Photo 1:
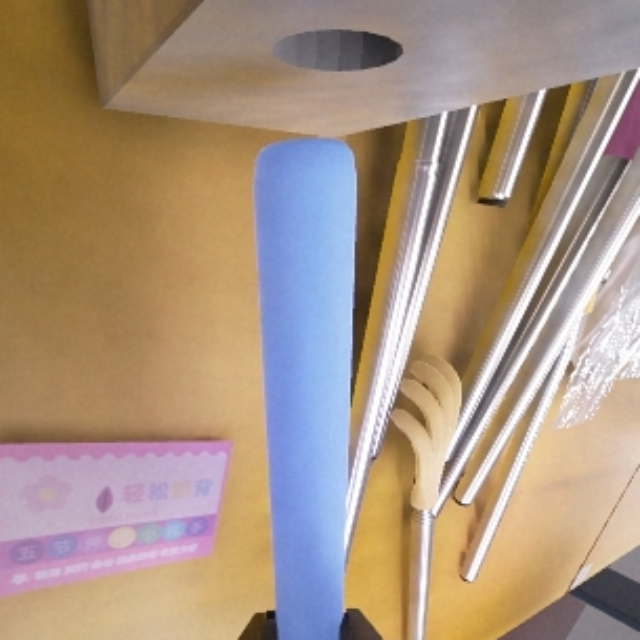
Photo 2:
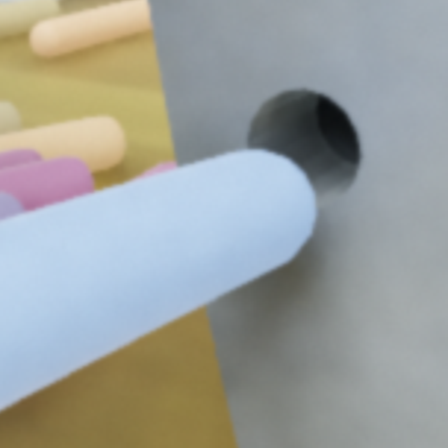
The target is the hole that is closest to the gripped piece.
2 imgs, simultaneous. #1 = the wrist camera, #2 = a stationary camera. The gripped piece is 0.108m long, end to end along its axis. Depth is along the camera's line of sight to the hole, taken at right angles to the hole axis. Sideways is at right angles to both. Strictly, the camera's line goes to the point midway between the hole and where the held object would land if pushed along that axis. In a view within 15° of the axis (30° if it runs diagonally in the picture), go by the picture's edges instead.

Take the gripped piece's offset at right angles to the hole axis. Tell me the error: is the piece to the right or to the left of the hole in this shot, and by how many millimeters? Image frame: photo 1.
To the left, 3.1 millimeters
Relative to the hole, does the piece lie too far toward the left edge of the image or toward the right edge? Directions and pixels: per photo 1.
It lies too far toward the left edge.
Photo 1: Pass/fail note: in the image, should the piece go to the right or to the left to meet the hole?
To the right
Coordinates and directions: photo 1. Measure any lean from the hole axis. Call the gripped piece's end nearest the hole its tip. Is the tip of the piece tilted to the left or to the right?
The tip is tilted to the left.
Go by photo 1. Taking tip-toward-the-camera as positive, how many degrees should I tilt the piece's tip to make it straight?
4 degrees
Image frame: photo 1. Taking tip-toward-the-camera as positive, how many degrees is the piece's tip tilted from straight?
-4 degrees
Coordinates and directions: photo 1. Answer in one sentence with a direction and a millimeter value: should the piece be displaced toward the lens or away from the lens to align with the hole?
It should be displaced 2.9 mm toward the lens.
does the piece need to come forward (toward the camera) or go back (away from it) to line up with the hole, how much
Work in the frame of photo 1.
forward, 2.9 mm
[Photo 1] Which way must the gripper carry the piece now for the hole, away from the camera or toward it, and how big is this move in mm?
Toward the camera, 2.9 mm.
